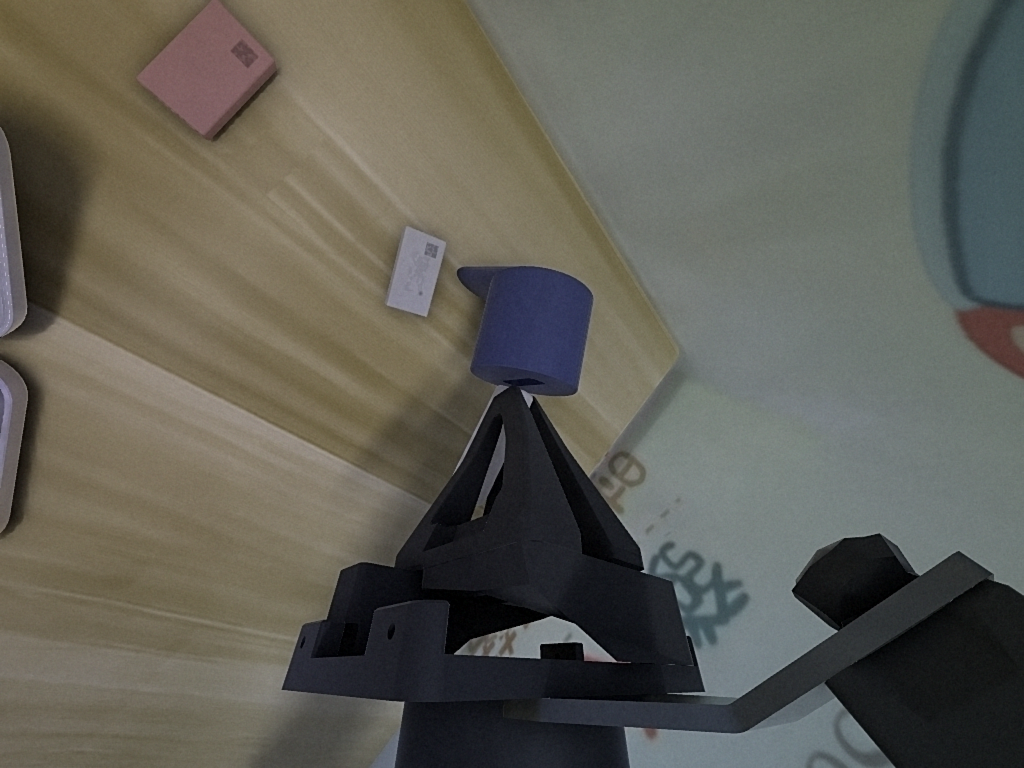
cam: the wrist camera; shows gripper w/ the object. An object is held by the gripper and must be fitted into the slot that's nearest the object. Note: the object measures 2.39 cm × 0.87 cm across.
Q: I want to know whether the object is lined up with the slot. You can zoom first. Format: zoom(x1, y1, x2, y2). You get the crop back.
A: zoom(470, 330, 570, 430)
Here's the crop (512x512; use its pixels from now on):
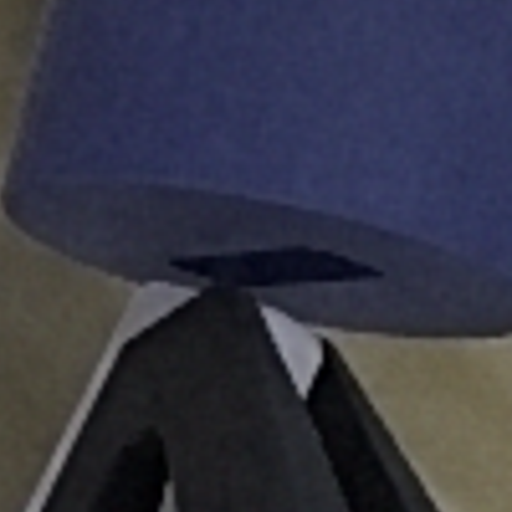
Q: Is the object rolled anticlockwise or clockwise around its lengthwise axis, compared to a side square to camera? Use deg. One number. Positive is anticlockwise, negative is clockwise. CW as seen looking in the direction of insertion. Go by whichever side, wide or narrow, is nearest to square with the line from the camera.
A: -32
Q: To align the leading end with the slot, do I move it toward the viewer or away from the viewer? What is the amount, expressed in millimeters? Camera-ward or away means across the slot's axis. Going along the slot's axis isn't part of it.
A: Can't tell exactly from this view: somewhere between 1.0 mm away and 11.0 mm away. I'd look again from closer, or from another side.
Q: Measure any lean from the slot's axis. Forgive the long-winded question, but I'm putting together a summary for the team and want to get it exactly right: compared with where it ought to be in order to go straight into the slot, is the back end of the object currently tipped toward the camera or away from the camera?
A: Away
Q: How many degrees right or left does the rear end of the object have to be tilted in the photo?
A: 14° right.
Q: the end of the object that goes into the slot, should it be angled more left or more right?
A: left
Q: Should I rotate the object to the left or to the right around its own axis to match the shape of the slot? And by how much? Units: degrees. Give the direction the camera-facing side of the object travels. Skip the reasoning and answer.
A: 1 degree left
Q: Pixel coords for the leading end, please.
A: [233, 305]
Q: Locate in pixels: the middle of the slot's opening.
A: [271, 268]
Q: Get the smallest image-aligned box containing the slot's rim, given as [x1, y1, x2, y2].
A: [156, 245, 396, 288]
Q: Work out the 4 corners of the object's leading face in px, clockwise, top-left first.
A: [137, 271], [271, 301], [339, 342], [201, 308]
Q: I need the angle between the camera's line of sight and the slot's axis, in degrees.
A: 78
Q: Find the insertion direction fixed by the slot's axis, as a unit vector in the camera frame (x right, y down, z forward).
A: [0.21, -0.96, 0.19]
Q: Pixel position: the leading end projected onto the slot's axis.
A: [260, 318]
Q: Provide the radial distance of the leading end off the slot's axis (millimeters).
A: 4.7
